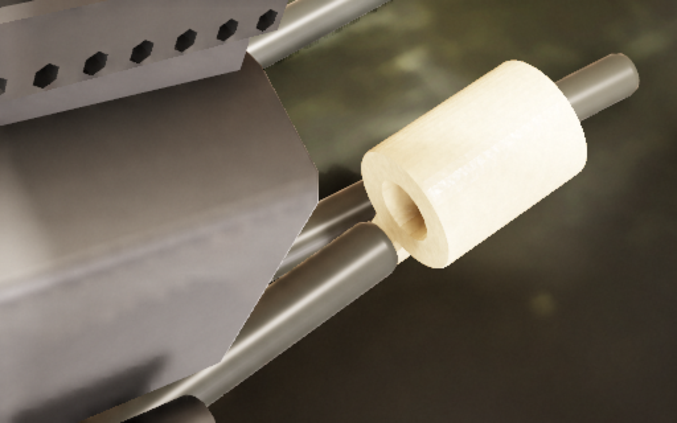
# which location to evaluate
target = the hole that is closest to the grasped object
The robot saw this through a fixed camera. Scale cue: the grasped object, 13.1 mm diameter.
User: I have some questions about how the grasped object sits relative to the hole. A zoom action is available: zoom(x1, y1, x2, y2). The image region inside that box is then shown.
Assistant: zoom(270, 110, 530, 370)
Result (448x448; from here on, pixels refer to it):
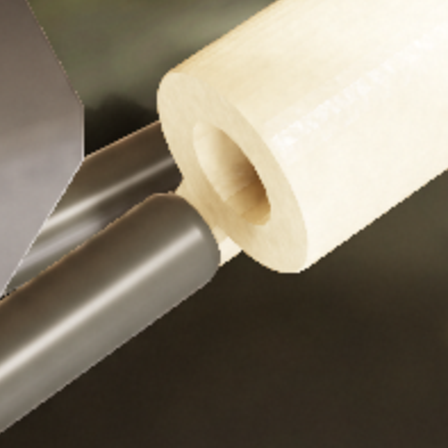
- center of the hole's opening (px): (231, 173)
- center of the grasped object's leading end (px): (191, 230)
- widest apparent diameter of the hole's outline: 121 px
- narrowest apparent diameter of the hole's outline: 45 px
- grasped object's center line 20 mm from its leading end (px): (71, 316)
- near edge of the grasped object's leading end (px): (207, 219)
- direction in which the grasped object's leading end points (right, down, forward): [0.77, -0.53, 0.36]
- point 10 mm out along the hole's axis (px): (171, 214)
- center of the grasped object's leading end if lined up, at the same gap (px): (181, 207)
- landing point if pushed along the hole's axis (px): (241, 196)
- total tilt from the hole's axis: 2°
